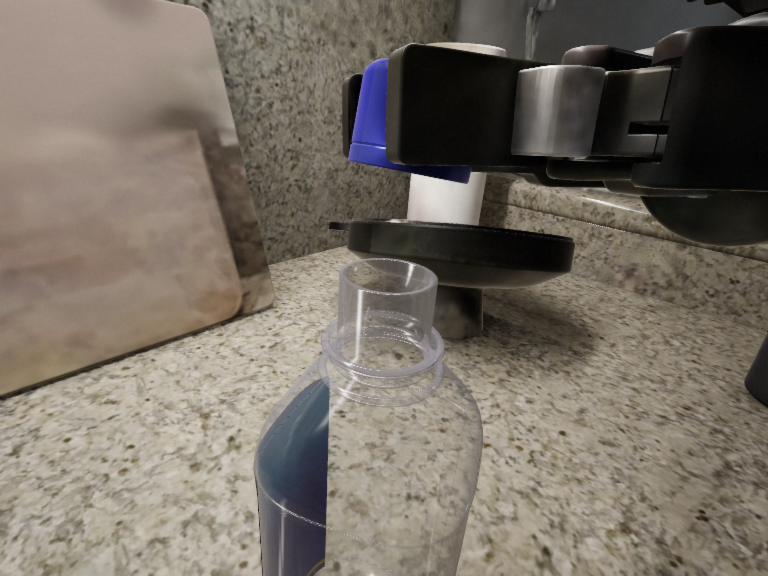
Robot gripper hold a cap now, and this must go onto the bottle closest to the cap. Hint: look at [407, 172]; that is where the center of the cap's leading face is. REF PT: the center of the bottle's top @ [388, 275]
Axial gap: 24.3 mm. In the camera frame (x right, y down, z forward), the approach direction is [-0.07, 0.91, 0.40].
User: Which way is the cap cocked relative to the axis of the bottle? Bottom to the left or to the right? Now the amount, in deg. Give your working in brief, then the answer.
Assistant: Bottom at [407, 172]
10 mm back along its center line: [416, 131]
If it were straight, that would be at [411, 131]
The difference has a component of 4.3 px to the right
At about 4.07 px/mm, that's 4.3 / 4.07 = 1.1 mm
Its top leans asin(1.1 / 10) = 6° that way, so its bottom points to the left
=> 6 degrees left
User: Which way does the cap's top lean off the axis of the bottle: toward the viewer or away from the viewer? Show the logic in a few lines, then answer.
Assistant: If it were straight, the cap would be seen about 81° from end-on
It's seen about 90° from end-on
Its top leans 90 - 81 = 9° away from the viewer, so its bottom points toward the viewer
=> Away
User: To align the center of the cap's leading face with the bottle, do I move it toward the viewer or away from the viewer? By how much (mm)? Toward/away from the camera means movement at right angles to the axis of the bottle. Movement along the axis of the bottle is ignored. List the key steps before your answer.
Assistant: Bottom at [407, 172], bottle at [388, 275]
Gap along the axis ≈ 24.3 mm
Pushed straight on, it lands at [399, 262]
Its miss has a component of 13.6 px away from the viewer
Scale that way ≈ 1.35 px/mm
Offset = 13.6 / 1.35 = 10.1 mm
=> 10.1 mm toward
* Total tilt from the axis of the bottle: 10 degrees
